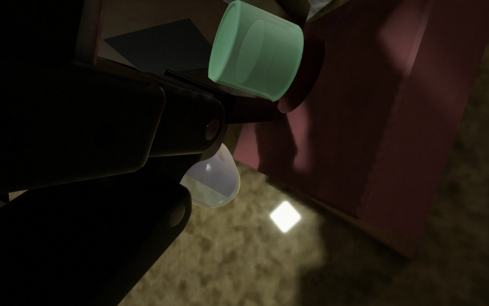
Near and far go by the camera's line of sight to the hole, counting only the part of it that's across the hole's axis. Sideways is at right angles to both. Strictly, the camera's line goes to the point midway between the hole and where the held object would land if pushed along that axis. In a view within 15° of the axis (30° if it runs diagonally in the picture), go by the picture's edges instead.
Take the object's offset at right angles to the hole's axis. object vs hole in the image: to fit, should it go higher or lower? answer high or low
low
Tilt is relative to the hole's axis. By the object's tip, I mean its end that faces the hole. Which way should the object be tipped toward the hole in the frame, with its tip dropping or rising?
dropping
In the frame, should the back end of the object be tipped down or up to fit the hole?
up
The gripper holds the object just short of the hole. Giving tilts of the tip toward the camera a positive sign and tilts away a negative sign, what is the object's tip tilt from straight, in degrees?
-3.3°
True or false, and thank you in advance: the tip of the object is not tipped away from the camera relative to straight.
False
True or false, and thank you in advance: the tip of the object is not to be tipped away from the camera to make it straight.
True
